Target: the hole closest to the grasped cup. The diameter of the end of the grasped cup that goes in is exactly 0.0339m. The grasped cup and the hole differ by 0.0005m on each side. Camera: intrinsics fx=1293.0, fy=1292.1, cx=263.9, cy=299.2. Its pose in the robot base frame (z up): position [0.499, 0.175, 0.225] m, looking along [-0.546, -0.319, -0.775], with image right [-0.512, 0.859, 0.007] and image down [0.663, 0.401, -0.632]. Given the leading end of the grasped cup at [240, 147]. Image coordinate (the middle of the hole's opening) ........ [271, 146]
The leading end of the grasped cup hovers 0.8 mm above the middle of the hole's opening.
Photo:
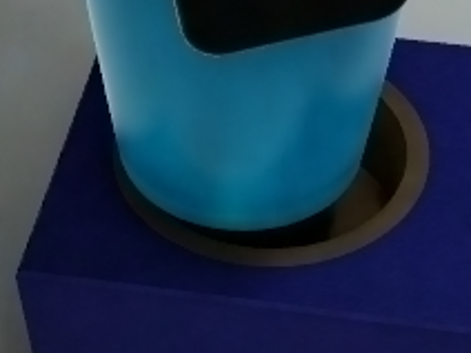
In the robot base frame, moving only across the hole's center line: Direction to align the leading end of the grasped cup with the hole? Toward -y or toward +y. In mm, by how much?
3 mm +y
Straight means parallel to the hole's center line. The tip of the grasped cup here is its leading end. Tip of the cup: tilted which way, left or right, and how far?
1.6° to the left
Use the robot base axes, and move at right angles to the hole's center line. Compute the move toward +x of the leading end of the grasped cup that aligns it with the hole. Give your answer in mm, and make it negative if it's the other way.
-3
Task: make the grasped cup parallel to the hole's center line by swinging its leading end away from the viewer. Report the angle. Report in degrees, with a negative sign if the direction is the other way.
1.1
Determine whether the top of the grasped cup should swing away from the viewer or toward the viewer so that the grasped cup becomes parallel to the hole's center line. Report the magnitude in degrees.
1.1° toward
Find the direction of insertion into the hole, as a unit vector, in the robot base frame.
[0.00, 0.00, -1.00]
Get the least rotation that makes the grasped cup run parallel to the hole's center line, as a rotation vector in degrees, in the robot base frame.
[1, 2, 0]
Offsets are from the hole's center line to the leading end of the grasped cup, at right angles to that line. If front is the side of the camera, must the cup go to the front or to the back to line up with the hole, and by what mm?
To the back, 1 mm.
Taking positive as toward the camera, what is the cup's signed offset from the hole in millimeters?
+1 mm
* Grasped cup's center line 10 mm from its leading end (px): [242, 86]
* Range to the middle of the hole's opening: 16.7 cm
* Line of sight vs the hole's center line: 46.0°
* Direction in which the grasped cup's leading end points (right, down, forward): [-0.03, 0.65, 0.76]
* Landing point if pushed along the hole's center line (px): [240, 151]
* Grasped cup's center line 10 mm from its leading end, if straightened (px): [240, 87]
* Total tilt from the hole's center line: 2.0°
